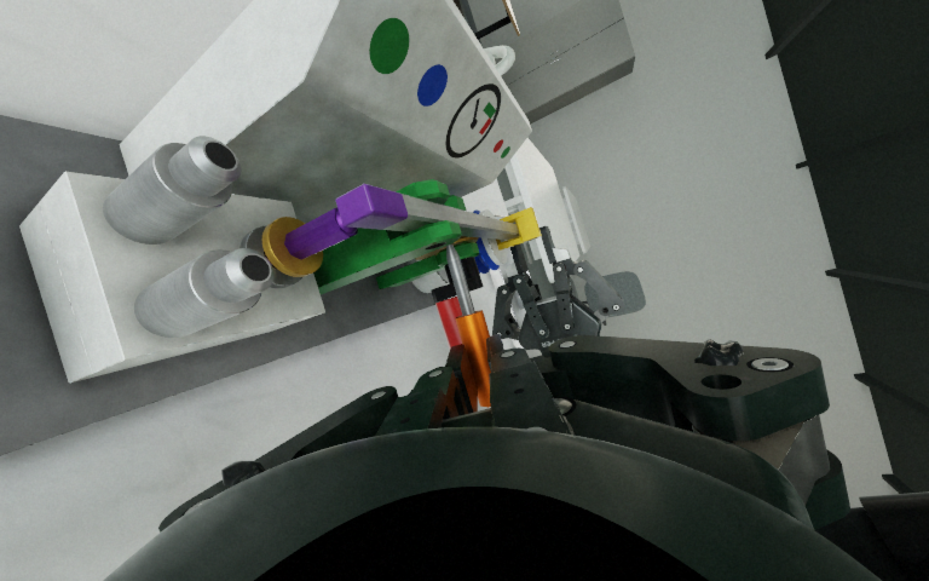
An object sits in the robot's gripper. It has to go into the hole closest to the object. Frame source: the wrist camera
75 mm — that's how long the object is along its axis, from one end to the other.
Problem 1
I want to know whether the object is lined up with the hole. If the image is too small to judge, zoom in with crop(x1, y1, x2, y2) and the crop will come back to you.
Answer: crop(380, 200, 510, 330)
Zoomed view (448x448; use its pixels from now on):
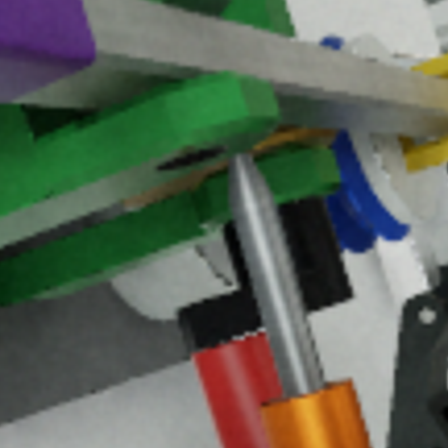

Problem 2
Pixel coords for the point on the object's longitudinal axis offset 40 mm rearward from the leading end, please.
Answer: [320, 441]

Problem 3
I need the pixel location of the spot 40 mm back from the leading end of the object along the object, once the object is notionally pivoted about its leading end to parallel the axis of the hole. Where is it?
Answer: [325, 439]

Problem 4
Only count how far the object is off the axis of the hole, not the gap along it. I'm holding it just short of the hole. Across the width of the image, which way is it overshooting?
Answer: To the right.

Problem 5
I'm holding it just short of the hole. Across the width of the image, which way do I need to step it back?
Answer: To the left.

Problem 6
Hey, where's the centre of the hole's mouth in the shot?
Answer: [192, 158]

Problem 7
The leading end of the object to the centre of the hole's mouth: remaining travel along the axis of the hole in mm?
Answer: 1.2 mm

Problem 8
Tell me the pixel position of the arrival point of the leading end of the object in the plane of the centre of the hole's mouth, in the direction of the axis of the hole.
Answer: [236, 147]

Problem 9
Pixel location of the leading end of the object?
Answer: [238, 156]

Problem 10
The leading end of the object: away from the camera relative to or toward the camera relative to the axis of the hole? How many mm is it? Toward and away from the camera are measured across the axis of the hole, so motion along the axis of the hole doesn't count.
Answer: Hard to tell from this view: probably between 4.0 mm toward and 11.0 mm away. A closer look or another angle would help.

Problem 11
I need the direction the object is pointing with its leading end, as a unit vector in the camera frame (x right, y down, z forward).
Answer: [-0.27, -0.96, -0.01]
